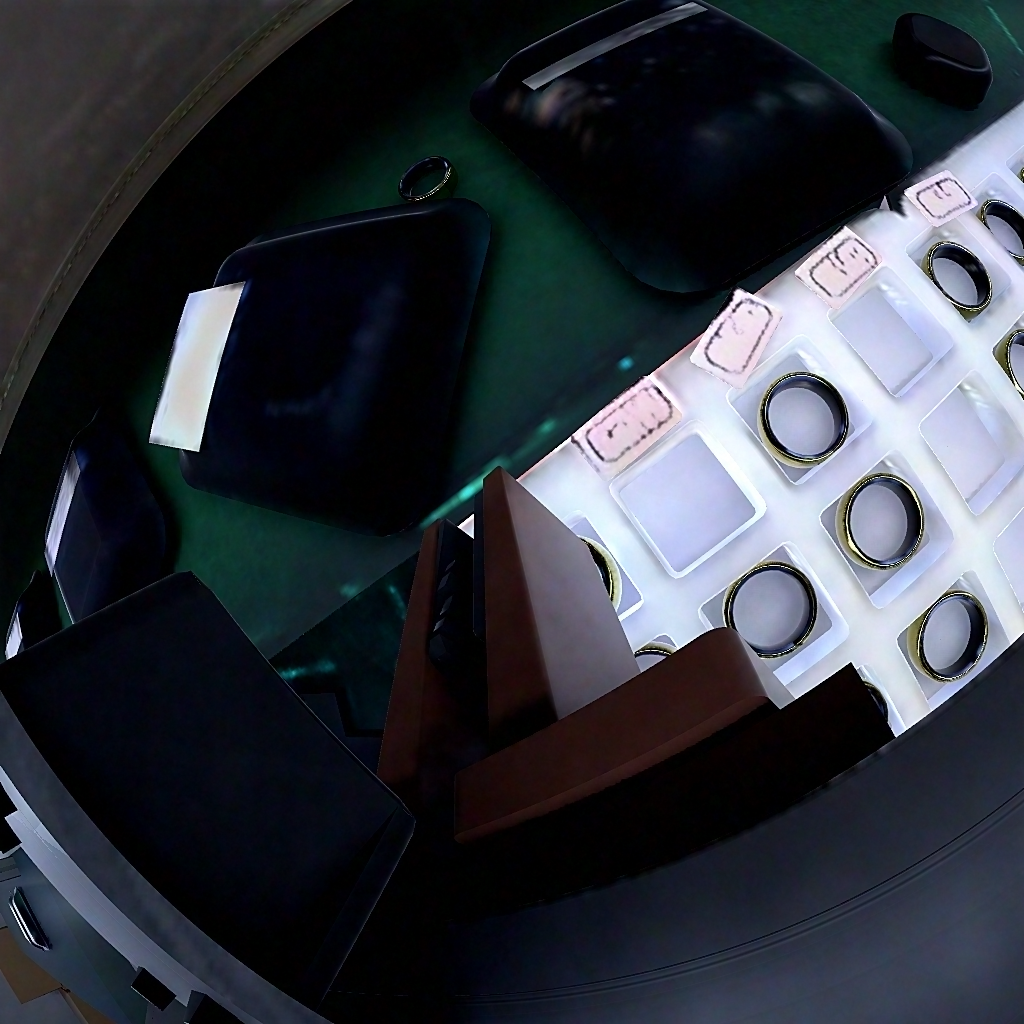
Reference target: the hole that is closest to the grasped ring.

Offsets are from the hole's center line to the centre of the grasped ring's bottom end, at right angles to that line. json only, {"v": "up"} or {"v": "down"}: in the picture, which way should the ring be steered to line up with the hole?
{"v": "down"}

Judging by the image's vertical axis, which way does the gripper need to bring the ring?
Down

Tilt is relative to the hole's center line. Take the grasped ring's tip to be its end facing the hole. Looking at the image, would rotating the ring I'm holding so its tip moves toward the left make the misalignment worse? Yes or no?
No

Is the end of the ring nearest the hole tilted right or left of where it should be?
right

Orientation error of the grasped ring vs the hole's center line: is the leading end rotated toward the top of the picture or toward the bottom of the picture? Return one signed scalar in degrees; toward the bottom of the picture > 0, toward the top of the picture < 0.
0

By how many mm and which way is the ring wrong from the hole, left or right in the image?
3.1 mm right

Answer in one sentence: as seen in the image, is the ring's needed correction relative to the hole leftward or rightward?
Its needed correction is leftward.

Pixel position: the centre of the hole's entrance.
(566, 587)

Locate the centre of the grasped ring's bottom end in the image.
(572, 587)

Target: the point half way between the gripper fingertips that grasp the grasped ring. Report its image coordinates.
(508, 541)

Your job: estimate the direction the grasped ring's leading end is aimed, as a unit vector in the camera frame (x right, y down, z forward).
[0.46, 0.07, 0.89]

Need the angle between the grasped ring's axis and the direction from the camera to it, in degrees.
21°

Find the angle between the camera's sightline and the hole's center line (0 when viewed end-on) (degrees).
14°

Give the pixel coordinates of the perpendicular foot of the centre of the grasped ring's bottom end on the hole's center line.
(558, 589)

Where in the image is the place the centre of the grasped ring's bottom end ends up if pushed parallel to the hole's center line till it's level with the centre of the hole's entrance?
(579, 585)
